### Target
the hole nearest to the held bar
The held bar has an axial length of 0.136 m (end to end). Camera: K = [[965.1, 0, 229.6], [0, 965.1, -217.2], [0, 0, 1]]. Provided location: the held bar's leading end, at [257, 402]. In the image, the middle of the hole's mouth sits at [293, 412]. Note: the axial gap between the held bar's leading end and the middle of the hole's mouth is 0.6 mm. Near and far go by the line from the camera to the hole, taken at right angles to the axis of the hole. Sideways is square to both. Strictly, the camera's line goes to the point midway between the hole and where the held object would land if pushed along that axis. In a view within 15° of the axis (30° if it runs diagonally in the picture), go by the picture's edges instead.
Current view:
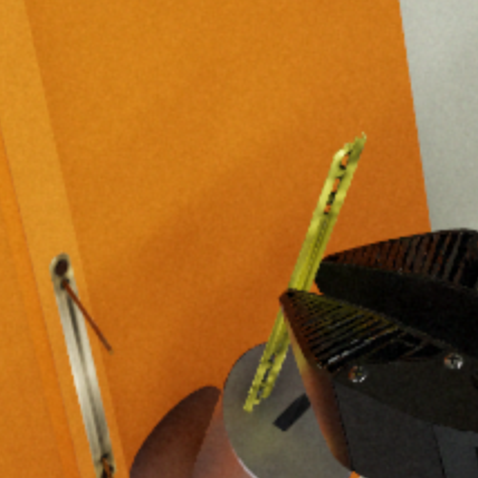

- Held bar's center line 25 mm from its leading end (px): [272, 362]
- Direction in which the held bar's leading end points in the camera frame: [-0.19, 0.85, 0.48]
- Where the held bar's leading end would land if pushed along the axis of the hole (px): [257, 403]

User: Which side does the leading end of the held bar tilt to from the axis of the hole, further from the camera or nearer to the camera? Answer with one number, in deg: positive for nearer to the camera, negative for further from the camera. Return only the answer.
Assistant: 1

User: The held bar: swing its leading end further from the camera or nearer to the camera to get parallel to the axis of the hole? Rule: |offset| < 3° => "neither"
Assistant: neither

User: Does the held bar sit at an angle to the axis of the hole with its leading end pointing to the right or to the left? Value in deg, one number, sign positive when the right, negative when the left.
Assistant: 1
